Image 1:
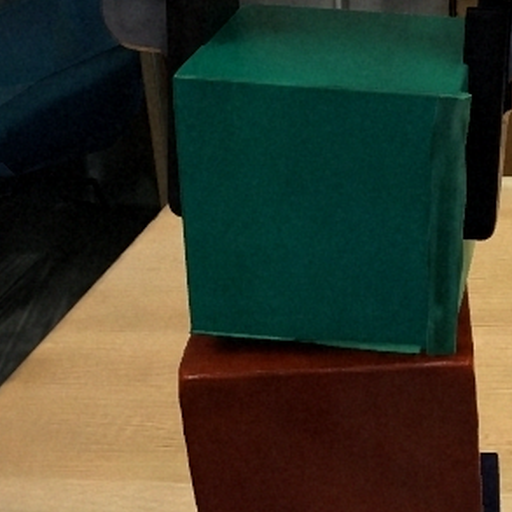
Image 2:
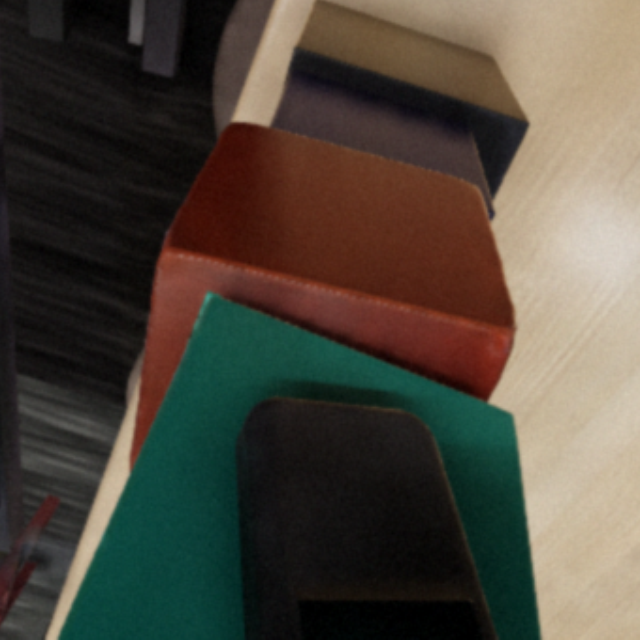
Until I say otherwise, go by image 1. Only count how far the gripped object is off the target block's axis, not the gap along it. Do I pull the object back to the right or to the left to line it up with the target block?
left

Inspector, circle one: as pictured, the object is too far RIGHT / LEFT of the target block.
Right

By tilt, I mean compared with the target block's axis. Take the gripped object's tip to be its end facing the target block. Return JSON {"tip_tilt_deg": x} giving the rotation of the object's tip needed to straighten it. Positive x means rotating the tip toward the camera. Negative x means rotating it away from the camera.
{"tip_tilt_deg": 3.7}

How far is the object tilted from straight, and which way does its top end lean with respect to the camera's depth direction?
3.7 degrees, top end toward the camera

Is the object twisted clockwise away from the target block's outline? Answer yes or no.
Yes

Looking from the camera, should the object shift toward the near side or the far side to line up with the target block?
Near side

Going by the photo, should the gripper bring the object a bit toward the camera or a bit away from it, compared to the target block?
A bit toward the camera, 1 mm.

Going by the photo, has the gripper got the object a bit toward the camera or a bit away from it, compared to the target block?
A bit away from the camera, 1 mm.

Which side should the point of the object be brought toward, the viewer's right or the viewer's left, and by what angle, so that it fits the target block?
The viewer's right, 3.8°
